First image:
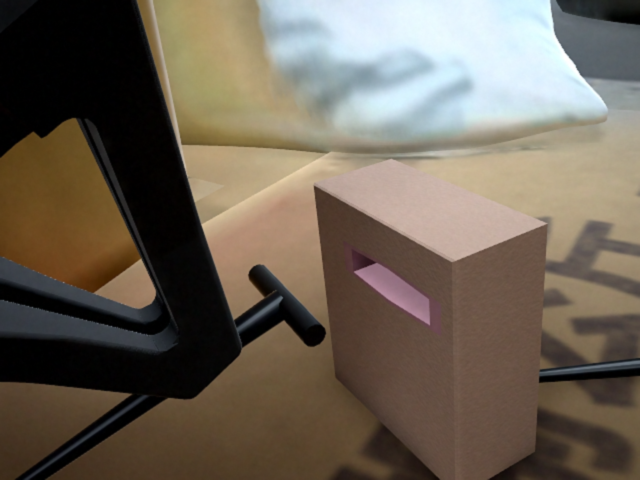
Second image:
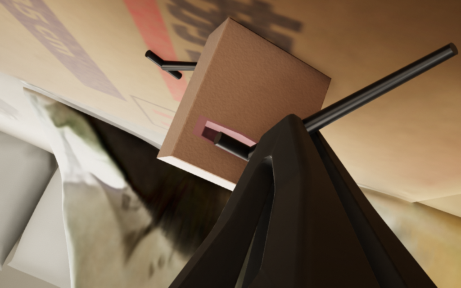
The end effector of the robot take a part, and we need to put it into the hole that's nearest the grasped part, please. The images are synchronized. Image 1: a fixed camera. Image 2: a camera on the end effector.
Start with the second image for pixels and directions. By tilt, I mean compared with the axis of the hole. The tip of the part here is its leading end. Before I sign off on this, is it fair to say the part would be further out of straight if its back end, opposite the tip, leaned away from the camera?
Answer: Yes

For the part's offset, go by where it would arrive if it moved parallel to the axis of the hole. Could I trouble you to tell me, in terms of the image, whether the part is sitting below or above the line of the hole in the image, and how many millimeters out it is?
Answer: Below, 5.8 mm

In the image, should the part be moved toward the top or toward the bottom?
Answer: Top

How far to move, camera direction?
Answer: 7.5 mm away from the camera.

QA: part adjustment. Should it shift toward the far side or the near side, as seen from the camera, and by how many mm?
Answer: Far side, 7.5 mm

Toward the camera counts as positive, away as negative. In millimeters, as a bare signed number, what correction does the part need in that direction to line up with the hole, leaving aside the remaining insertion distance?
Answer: -7.5

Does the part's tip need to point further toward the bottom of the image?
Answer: No

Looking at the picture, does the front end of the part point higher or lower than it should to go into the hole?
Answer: lower
